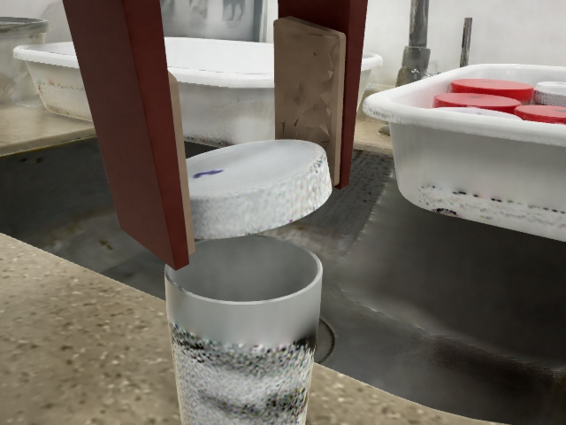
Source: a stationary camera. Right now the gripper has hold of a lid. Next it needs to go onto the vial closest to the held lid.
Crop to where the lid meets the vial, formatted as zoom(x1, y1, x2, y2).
zoom(70, 60, 400, 390)
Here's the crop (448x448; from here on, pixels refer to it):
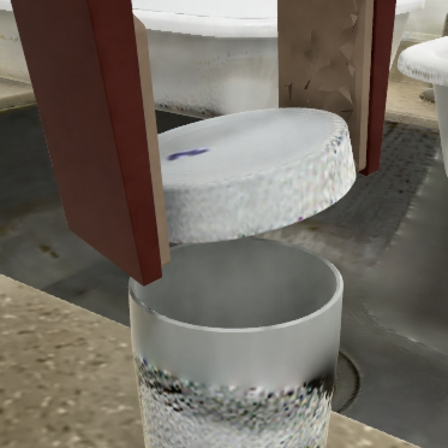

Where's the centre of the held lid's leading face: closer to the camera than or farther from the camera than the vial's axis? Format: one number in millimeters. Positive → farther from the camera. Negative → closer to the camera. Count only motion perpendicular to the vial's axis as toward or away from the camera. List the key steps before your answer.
Leading end at x=239, y=193, vial at x=236, y=277
Gap along the axis ≈ 14.6 mm
Pushed straight on, it lands at x=238, y=267
Its miss has a component of 9.7 px farther from the camera
Scale that way ≈ 2.32 px/mm
Offset = 9.7 / 2.32 = 4.2 mm
So: 4.2

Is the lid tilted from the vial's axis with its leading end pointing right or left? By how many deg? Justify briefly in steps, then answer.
Leading end at x=239, y=193
10 mm back along its center line: x=227, y=141
If it were straight, that would be at x=239, y=140
The difference has a component of 11.3 px left
At about 5.68 px/mm, that's 11.3 / 5.68 = 2.0 mm
Its tail end leans asin(2.0 / 10) = 12° that way, so its leading end points right
So: 12 deg right

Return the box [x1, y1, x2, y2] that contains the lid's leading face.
[122, 153, 356, 244]

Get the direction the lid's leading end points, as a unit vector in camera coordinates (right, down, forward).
[0.17, 0.92, 0.35]

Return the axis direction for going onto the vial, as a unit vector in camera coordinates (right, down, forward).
[-0.03, 0.94, 0.35]
